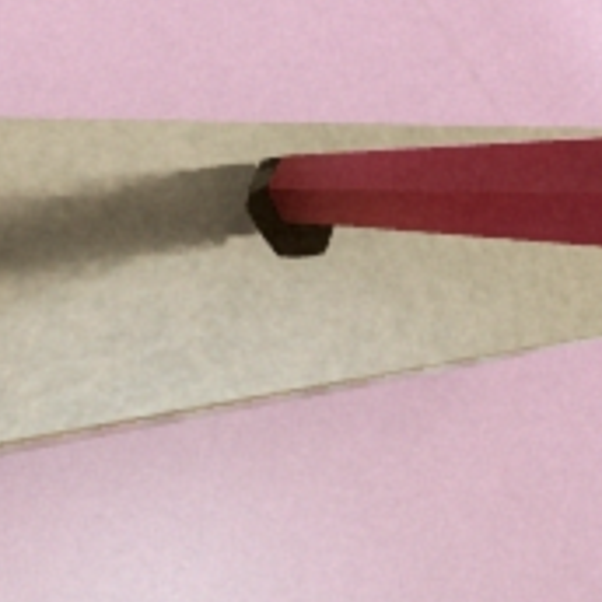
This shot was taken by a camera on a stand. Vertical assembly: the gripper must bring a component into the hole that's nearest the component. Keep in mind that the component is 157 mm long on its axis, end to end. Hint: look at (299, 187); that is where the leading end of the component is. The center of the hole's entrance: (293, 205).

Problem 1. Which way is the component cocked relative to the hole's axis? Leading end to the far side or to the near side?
far side

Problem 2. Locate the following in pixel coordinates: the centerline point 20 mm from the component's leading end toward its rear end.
(410, 188)

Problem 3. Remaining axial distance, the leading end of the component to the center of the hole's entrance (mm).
1.8 mm

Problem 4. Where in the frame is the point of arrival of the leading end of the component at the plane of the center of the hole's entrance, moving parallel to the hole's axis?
(291, 192)

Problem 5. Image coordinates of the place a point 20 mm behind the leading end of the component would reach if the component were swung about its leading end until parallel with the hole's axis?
(402, 125)

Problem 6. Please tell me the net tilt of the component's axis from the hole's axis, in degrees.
18
